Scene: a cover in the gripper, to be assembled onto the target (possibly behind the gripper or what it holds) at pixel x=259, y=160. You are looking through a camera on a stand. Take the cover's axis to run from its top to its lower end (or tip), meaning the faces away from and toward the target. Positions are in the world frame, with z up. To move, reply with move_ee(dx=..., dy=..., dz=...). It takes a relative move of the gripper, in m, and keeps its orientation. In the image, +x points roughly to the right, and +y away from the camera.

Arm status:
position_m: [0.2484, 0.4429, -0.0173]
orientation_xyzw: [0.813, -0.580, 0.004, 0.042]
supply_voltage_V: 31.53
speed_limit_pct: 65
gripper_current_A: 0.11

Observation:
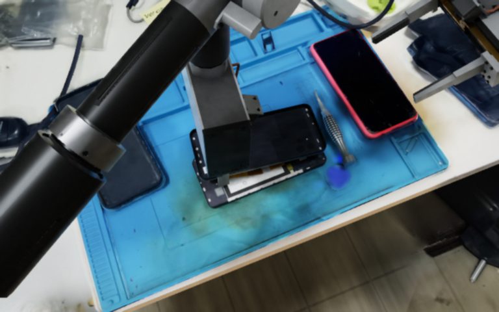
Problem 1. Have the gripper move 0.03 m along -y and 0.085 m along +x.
move_ee(dx=0.0850, dy=-0.0300, dz=0.0000)
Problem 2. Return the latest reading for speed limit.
65%
